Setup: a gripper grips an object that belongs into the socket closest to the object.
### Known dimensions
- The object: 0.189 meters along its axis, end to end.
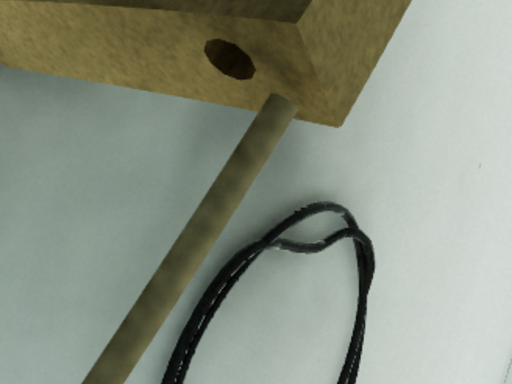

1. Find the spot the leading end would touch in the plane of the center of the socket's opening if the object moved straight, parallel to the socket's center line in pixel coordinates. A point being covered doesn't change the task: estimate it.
(295, 83)
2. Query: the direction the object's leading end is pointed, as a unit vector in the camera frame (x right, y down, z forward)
[0.55, -0.84, 0.04]
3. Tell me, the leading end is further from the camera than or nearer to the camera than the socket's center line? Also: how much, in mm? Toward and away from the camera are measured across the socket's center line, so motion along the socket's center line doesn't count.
4.5 mm nearer
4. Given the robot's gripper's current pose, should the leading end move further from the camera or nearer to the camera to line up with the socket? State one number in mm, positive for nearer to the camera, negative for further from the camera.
-4.5
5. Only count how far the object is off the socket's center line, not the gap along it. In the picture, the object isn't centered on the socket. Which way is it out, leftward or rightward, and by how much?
Rightward, 9.3 mm
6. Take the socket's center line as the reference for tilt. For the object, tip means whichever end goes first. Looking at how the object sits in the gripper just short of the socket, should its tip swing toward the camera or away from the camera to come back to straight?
Its tip should swing 15° away from the camera.
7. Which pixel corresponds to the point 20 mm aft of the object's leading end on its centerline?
(203, 229)
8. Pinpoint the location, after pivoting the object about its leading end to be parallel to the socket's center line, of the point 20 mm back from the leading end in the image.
(207, 221)
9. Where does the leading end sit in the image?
(283, 102)
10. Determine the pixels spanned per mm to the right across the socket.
7.2
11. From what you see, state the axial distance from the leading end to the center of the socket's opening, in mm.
3.6
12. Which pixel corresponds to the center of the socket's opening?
(229, 59)
